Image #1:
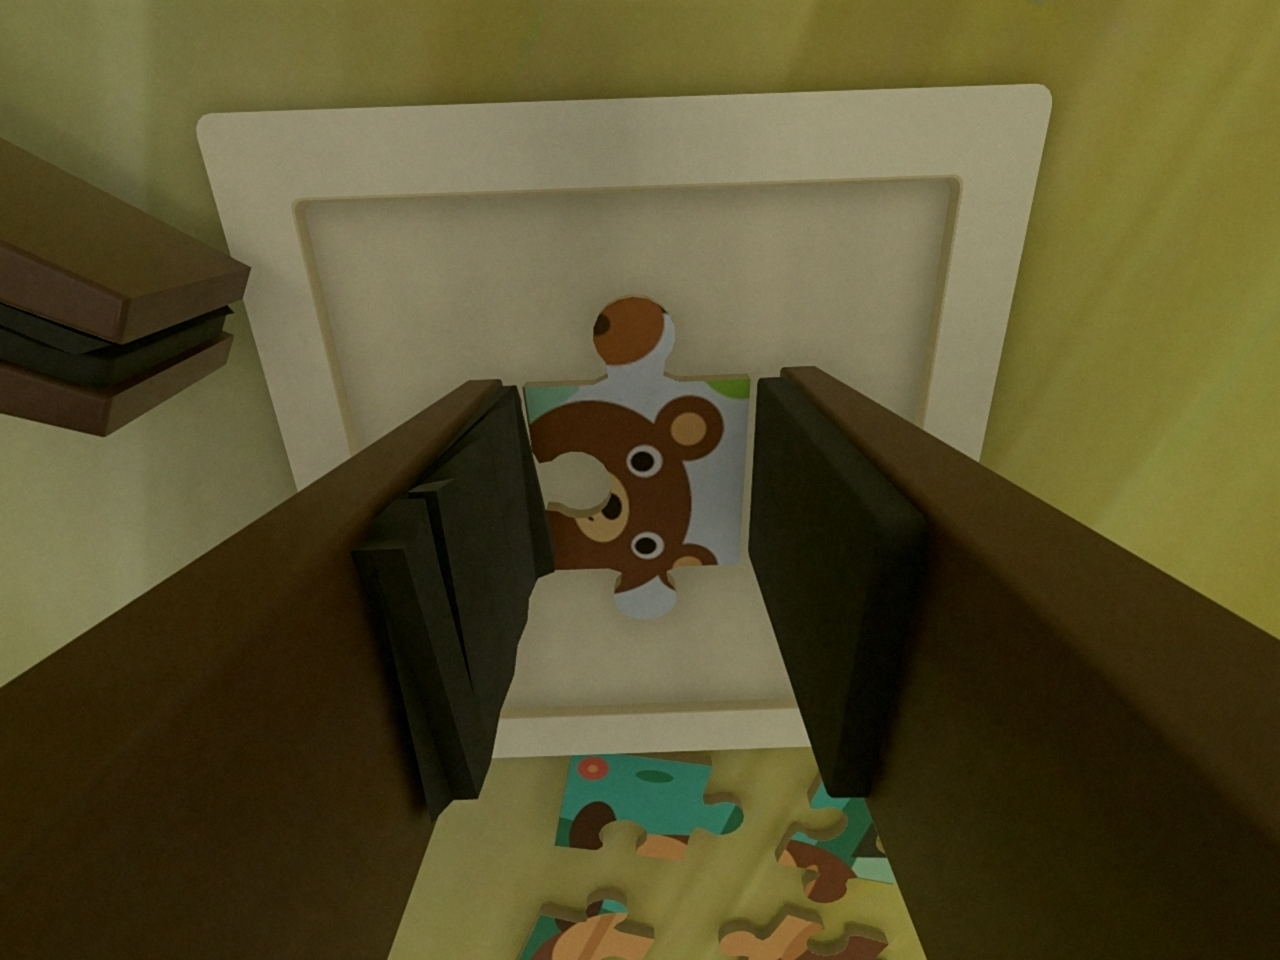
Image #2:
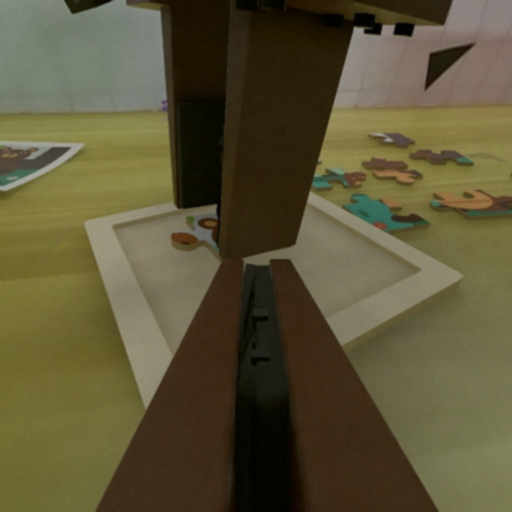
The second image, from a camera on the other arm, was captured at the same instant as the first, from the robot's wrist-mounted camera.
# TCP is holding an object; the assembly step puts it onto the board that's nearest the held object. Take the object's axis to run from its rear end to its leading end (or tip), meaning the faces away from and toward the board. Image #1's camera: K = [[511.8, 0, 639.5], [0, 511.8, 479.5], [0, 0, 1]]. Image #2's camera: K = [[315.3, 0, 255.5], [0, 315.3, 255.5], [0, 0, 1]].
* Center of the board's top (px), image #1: (638, 493)
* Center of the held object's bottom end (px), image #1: (640, 475)
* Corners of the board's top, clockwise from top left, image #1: (299, 201), (953, 178), (872, 695), (419, 713)
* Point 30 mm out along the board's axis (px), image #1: (641, 594)
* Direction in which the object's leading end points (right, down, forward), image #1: [0.00, -0.46, 0.89]
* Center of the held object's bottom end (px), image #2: (237, 234)
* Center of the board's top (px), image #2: (252, 250)
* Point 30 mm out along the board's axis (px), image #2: (253, 177)
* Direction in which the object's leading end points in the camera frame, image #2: [-0.13, 0.84, 0.52]
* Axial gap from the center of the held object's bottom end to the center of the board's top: 9.0 mm
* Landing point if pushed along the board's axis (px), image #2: (237, 254)
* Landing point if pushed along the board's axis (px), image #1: (639, 457)

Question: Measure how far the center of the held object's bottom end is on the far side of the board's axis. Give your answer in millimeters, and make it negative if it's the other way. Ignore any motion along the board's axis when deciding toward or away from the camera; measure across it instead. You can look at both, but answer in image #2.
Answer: -2.8

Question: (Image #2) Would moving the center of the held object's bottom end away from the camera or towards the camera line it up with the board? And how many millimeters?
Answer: 2.8 mm away

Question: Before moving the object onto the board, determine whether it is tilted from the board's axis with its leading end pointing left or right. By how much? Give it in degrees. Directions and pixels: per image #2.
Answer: 6.9° left

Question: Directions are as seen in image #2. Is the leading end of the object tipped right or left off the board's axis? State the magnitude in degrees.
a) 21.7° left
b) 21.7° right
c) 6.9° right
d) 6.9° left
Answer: d

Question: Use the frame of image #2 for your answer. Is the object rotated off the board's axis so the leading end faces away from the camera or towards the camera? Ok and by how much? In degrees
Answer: 2.7° towards

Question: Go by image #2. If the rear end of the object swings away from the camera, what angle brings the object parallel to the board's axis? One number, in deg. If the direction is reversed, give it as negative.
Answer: -2.7

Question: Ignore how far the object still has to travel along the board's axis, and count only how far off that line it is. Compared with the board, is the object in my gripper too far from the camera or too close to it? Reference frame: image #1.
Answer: It's too close to the camera.

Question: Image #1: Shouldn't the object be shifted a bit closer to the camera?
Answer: No
